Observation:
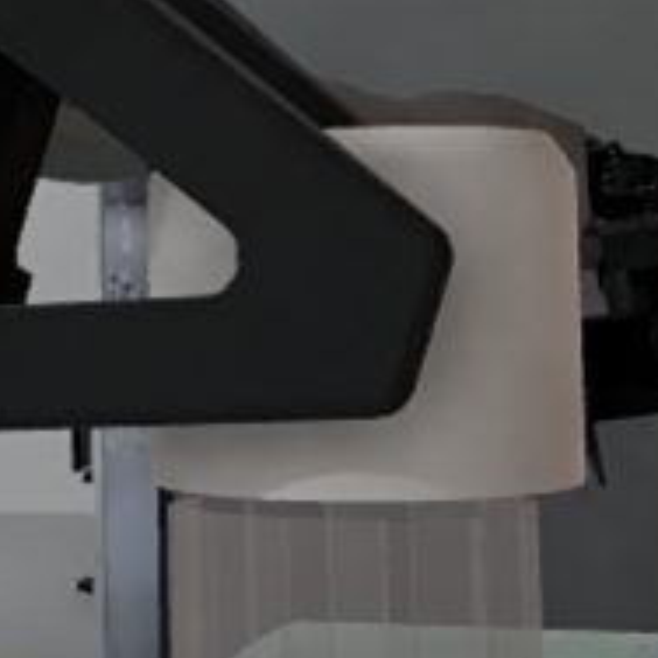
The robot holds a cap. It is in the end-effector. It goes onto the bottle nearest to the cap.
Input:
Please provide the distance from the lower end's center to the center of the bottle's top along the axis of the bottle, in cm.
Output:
0.23 cm
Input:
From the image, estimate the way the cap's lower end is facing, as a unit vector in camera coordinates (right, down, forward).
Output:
[0.02, 0.99, -0.12]
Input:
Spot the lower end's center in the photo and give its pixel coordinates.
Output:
(362, 478)
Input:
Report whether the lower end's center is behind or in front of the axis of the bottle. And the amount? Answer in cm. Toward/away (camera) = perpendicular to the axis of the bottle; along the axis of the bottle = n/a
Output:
Unclear from this view: probably between 1.20 cm in front and 0.40 cm behind. A closer look or another angle would help.
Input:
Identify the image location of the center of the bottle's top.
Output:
(352, 503)
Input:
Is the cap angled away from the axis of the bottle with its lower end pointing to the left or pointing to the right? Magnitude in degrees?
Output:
0°
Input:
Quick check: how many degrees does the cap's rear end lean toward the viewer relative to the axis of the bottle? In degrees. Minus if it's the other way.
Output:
1
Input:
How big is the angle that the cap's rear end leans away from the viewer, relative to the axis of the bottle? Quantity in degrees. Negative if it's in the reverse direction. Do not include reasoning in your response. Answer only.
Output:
-1
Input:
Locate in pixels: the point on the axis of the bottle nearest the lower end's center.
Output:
(351, 476)
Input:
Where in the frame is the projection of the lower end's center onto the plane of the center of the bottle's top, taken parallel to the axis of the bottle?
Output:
(363, 506)
